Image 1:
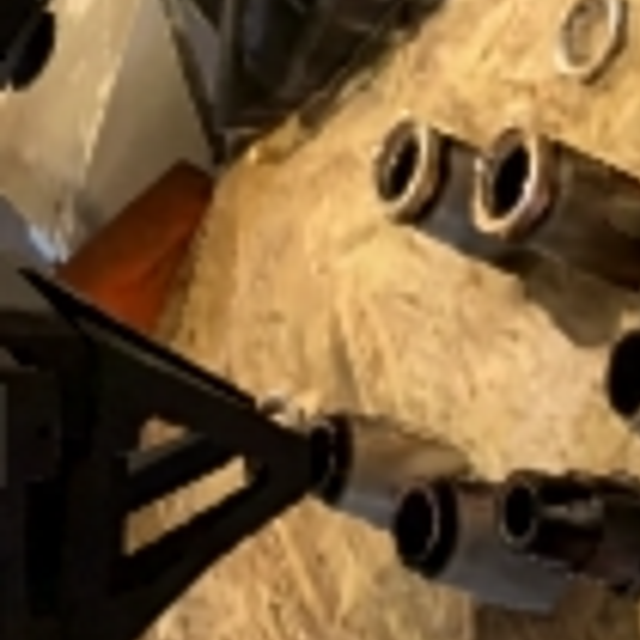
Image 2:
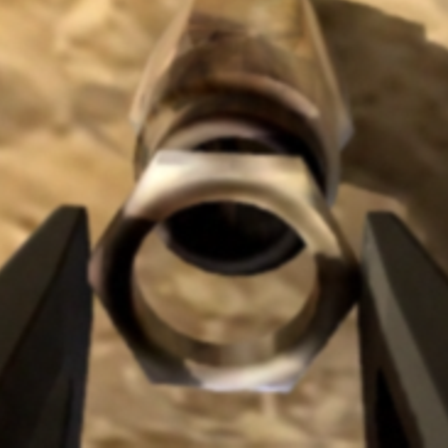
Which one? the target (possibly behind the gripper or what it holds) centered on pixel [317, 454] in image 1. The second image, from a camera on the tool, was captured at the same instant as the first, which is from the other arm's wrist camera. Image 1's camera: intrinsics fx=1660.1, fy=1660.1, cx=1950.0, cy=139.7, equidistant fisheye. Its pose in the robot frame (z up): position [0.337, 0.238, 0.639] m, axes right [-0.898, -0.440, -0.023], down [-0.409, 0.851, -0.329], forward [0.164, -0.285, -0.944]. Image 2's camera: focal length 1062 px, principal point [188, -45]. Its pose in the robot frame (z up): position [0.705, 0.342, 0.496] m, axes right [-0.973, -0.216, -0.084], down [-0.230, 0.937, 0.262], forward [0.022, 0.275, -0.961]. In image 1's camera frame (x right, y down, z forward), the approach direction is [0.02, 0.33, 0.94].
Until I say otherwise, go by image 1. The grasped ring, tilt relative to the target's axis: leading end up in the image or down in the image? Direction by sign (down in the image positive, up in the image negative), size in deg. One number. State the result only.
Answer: 0
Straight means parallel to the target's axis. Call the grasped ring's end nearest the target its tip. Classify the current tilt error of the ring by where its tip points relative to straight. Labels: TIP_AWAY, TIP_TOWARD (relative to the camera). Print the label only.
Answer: TIP_AWAY
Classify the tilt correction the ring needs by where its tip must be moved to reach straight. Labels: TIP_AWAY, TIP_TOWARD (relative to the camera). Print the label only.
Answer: TIP_TOWARD
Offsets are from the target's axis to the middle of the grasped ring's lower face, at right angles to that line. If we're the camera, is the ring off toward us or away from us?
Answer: away from us
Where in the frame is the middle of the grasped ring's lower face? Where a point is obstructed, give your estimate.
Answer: [280, 451]
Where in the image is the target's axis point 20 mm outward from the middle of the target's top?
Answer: [257, 436]
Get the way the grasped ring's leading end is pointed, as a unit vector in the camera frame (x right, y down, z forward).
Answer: [-0.01, 0.33, 0.95]
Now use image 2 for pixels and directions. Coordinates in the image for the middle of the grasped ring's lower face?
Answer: [225, 264]
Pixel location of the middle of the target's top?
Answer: [233, 195]
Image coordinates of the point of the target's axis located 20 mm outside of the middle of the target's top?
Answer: [225, 294]
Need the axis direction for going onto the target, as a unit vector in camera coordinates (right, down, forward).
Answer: [0.08, -0.26, 0.96]
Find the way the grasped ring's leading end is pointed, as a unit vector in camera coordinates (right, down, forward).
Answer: [0.05, -0.26, 0.97]
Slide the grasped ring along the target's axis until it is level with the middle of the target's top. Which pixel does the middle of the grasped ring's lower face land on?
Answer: [230, 209]
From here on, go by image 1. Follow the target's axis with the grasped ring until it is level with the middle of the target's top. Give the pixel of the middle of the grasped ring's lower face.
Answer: [315, 460]
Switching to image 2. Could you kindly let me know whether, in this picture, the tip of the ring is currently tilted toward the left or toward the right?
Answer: The tip is tilted toward the left.
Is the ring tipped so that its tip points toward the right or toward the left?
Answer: Its tip points toward the left.
